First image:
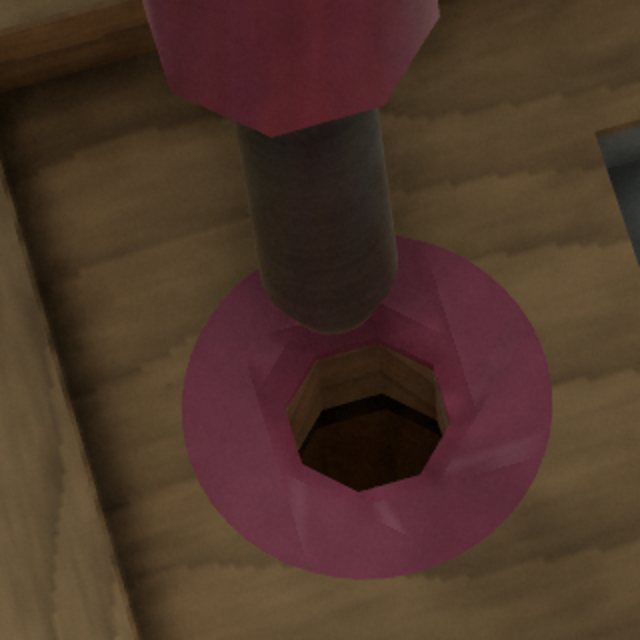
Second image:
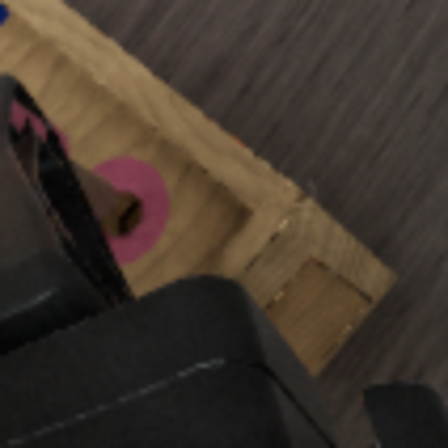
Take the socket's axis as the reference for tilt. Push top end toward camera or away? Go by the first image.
toward
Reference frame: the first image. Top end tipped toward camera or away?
away
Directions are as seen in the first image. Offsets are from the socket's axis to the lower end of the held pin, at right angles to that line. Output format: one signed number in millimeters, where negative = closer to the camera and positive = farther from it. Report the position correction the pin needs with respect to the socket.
-3
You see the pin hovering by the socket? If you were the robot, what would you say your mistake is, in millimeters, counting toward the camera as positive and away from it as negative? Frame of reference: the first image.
-3 mm
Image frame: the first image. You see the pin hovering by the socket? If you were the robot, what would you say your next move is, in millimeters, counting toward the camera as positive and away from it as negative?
+3 mm
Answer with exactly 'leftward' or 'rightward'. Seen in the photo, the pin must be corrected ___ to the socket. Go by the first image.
rightward
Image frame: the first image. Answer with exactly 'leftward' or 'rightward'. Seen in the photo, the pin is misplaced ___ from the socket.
leftward
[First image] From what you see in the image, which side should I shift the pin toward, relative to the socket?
The right
